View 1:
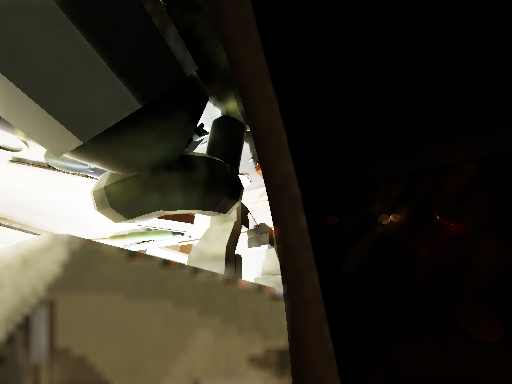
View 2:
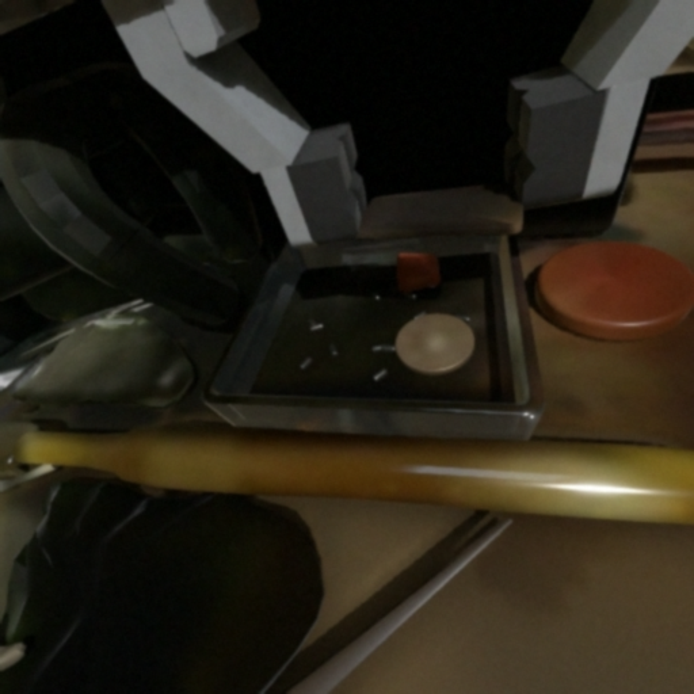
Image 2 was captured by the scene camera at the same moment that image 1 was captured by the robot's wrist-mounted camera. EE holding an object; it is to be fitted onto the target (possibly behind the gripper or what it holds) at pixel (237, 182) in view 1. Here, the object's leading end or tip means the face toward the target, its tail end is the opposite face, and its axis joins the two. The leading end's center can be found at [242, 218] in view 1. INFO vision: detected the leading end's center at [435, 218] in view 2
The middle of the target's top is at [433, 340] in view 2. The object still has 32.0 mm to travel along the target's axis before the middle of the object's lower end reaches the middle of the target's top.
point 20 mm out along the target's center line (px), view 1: [236, 203]
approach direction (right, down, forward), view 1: [-0.03, -0.83, 0.56]
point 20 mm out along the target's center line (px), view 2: [426, 278]
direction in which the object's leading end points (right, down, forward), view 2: [0.25, 0.67, 0.69]
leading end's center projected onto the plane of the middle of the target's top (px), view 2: [444, 329]
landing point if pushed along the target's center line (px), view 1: [242, 183]
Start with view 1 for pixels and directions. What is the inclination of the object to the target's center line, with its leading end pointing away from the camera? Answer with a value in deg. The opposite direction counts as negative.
1
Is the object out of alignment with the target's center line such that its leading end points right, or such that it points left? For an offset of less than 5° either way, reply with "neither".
neither
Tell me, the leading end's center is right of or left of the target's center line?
right
